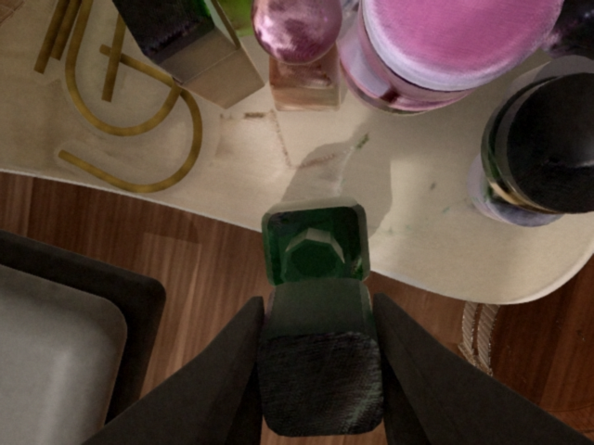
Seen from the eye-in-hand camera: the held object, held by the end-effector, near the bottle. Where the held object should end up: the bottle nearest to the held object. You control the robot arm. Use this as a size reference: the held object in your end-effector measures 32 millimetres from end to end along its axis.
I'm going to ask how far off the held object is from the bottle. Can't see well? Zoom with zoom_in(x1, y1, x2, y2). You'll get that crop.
zoom_in(200, 170, 440, 410)
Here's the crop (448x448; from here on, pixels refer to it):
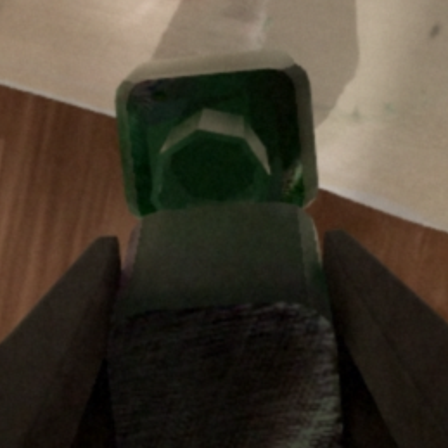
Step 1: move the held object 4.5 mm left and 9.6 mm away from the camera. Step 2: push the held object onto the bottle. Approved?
Not yet. That move goes the wrong way. Tilt the held object's rear end 4° towards the camera, pivoting on its leading end. Move the held object 4.5 mm left and 9.6 mm towards the camera. Then guide it straight on.
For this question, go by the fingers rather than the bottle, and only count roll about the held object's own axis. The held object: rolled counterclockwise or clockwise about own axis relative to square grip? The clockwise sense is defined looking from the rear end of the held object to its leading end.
Counterclockwise
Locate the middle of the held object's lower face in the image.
x=227, y=290
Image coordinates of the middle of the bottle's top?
x=210, y=188
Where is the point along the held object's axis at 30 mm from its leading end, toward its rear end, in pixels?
x=225, y=394
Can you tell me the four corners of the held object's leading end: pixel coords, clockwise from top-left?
x=124, y=212, x=315, y=198, x=326, y=366, x=144, y=376
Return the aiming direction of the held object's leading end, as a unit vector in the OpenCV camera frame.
[0.06, -0.20, 0.98]
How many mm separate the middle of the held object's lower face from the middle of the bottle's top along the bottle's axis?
Can't tell exactly when looking along the axis: roughly 14 to 31 mm. A side view would help.
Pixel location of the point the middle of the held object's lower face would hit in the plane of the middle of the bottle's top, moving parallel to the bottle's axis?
x=228, y=238
